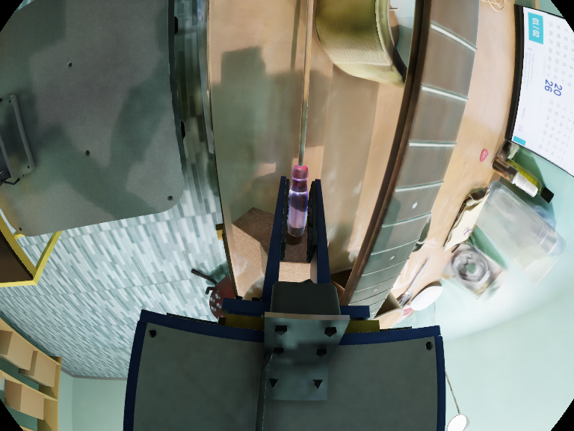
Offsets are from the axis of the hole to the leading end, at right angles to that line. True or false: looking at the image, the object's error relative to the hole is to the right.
True
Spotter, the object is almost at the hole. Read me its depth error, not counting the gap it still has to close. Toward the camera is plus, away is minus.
-5.6 mm
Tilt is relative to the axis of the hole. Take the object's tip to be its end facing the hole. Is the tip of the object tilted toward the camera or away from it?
toward
